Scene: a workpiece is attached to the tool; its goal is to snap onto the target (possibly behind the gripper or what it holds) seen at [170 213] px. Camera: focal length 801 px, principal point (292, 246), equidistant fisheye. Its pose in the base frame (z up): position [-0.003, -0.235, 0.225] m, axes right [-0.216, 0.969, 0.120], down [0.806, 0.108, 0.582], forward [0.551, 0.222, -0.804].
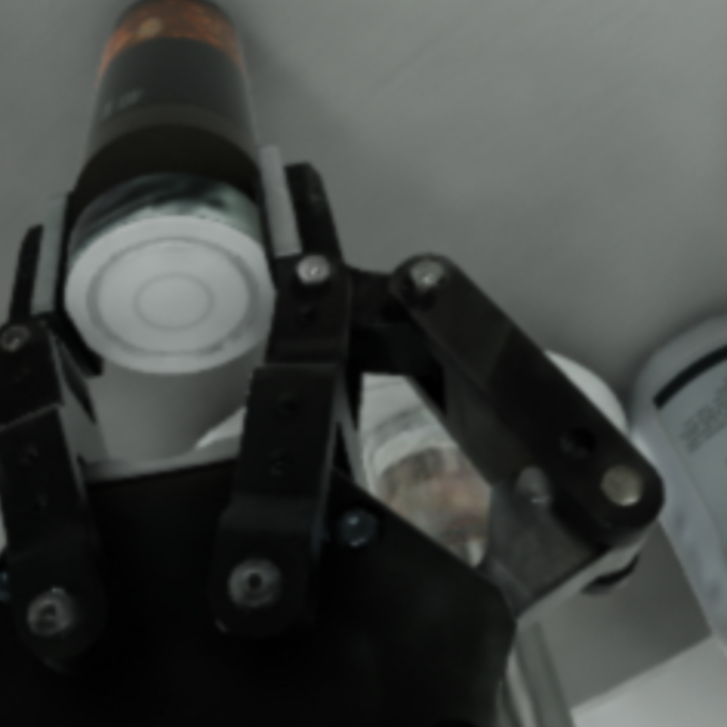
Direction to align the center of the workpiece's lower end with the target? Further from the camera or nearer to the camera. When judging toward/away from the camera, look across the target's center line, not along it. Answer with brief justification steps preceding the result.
Leading end at (171, 257), target at (170, 213)
Gap along the axis ≈ 8.1 mm
Pushed straight on, it lands at (171, 233)
Its miss has a component of 19.6 px further from the camera
Scale that way ≈ 4.1 px/mm
Offset = 19.6 / 4.1 = 4.8 mm
Answer: nearer
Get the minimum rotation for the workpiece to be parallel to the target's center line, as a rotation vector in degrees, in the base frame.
[3, -5, 0]
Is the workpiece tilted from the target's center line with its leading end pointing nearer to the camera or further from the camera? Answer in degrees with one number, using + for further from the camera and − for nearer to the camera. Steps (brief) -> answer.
If it were straight, the workpiece would be seen about 36° from end-on
It's seen about 42° from end-on
Its back end leans 42 - 36 = 6° further from the camera, so its leading end points nearer to the camera
Answer: -6
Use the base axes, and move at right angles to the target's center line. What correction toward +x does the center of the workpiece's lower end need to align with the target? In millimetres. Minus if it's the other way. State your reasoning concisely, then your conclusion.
Move to the right ≈ -0.2 mm, along [-0.13, 0.99, 0.00]
Move further from the camera ≈ -4.8 mm, along [0.99, 0.13, 0.00]
x: -0.2 × -0.13 + -4.8 × 0.99 = -4.7 mm
Answer: -4.7
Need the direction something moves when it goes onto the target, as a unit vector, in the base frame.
[0.00, 0.00, -1.00]
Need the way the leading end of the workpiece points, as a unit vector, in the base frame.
[-0.09, -0.05, -0.99]
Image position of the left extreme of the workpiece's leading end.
(68, 258)
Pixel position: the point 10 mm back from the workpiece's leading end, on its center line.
(173, 292)
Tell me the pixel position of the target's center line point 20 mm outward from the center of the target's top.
(170, 274)
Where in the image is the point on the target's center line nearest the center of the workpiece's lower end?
(170, 237)
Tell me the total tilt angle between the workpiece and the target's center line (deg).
6°
